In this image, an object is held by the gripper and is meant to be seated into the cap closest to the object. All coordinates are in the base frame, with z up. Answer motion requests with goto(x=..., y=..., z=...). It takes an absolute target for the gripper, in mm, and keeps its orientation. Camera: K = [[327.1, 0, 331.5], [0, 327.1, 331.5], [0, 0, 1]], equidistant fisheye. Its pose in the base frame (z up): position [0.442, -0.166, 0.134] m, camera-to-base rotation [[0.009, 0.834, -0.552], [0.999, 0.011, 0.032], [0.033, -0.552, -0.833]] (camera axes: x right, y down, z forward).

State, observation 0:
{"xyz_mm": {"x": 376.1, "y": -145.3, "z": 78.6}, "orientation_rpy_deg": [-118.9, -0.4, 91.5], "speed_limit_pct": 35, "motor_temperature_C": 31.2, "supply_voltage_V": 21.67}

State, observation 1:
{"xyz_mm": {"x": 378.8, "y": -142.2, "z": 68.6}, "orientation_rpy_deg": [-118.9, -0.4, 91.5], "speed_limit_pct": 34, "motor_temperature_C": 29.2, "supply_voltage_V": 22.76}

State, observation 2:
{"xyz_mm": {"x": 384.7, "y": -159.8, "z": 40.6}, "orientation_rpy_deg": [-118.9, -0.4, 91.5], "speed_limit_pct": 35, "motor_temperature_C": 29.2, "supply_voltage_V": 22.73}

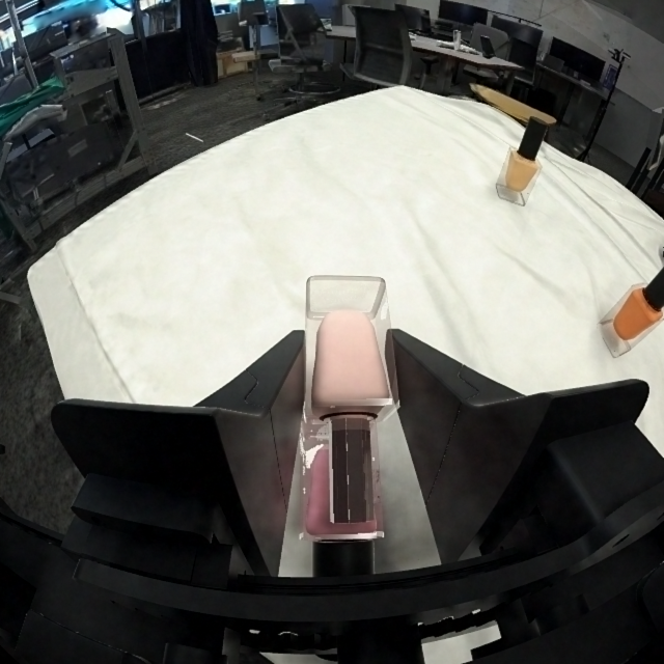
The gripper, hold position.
goto(x=384.7, y=-159.8, z=40.6)
